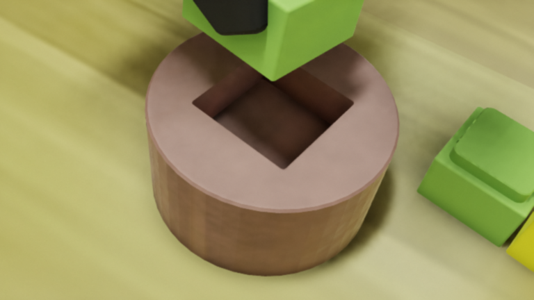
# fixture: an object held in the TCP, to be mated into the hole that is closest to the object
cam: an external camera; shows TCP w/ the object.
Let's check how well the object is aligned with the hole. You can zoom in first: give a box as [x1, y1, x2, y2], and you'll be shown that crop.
[120, 0, 420, 300]
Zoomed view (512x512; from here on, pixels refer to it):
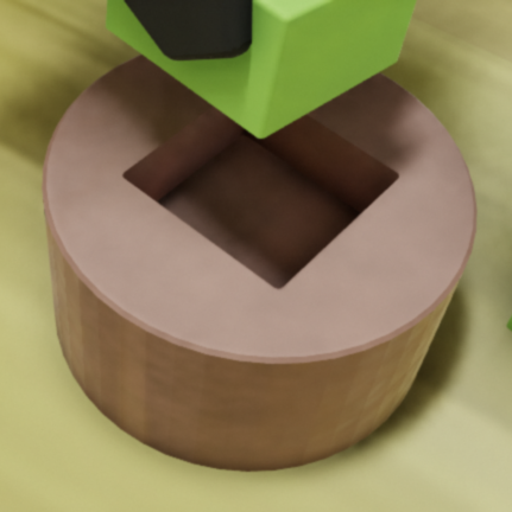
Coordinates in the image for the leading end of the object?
(254, 45)
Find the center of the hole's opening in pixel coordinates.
(263, 175)
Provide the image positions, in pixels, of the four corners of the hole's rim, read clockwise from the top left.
(120, 175), (250, 78), (401, 175), (278, 291)
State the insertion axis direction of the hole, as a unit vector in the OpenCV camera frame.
[-0.10, 0.61, 0.79]
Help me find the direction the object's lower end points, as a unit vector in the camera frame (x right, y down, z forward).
[-0.16, 0.68, 0.71]
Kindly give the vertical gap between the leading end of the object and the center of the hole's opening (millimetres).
24.6 mm
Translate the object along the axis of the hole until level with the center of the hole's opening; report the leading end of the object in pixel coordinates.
(239, 157)
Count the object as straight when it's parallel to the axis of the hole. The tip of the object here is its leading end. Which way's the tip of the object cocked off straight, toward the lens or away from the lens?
Toward
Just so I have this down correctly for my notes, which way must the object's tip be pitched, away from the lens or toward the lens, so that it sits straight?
Away
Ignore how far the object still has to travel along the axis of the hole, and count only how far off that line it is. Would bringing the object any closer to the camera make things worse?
No
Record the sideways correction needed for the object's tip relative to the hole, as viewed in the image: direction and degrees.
Right, 3°
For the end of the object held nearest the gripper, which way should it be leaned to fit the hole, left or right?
left
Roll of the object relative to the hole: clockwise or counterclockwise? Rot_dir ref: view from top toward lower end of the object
clockwise
